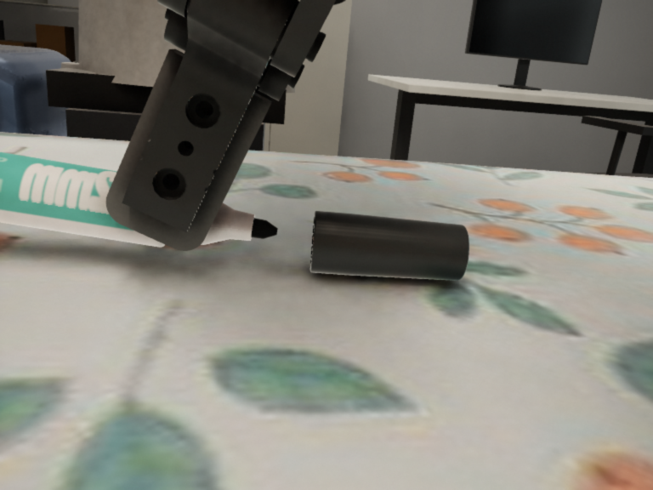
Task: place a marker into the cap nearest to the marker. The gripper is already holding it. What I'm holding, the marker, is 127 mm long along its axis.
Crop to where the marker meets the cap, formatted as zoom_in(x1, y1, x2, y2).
zoom_in(200, 190, 320, 310)
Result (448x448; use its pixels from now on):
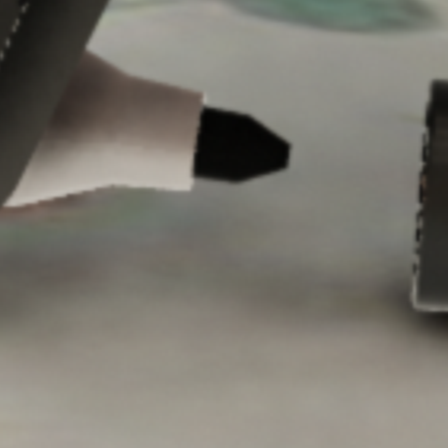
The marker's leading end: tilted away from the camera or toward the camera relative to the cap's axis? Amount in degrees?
Away, 2°
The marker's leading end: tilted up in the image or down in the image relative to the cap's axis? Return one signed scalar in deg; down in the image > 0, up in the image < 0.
5
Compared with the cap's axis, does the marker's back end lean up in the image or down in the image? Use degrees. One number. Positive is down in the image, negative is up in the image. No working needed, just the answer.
-5
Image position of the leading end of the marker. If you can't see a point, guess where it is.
[289, 156]
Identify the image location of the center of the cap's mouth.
[421, 193]
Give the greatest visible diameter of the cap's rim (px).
194 px
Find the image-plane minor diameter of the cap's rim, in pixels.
4 px
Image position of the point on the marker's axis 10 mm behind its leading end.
[135, 131]
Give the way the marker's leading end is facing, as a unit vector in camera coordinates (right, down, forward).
[0.98, 0.16, 0.09]
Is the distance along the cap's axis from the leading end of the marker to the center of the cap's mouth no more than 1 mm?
No
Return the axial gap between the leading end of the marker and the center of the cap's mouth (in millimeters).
8.8 mm
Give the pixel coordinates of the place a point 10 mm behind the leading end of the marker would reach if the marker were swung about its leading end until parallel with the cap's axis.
[135, 144]
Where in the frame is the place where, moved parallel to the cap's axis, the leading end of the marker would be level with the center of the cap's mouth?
[423, 166]
